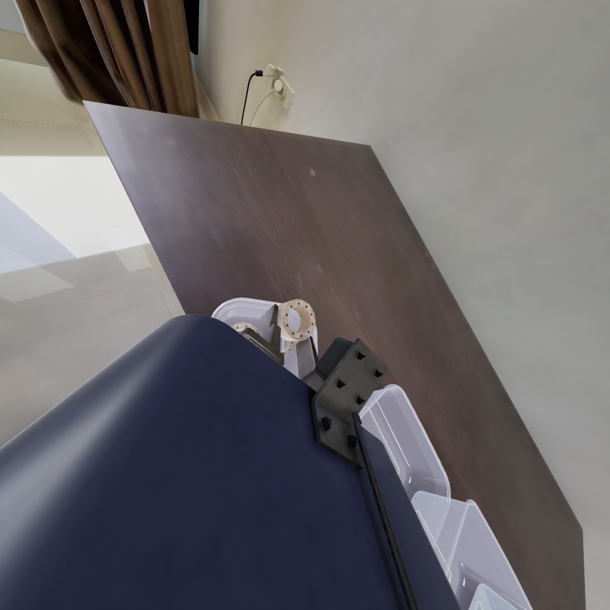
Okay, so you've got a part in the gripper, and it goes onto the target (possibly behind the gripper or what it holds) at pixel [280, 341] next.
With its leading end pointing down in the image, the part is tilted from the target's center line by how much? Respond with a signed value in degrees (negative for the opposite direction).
-9
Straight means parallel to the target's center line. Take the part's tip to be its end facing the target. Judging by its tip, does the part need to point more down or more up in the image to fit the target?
down
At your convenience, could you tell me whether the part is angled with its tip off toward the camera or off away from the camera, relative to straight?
Toward
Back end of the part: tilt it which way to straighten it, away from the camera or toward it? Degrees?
Toward the camera, 7°
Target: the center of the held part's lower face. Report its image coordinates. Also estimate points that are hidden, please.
[290, 321]
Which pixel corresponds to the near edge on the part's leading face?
[273, 327]
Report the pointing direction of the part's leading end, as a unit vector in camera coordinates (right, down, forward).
[-0.61, 0.16, 0.78]
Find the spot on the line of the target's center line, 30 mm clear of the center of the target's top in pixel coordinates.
[290, 338]
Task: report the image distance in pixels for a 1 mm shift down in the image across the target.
0.8
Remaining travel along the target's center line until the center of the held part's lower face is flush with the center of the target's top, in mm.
Can't tell exactly from this far: about 31 to 56 mm. A closer look would settle it.
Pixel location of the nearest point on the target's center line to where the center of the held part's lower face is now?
[295, 336]
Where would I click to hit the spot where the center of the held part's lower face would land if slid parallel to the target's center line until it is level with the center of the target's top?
[276, 328]
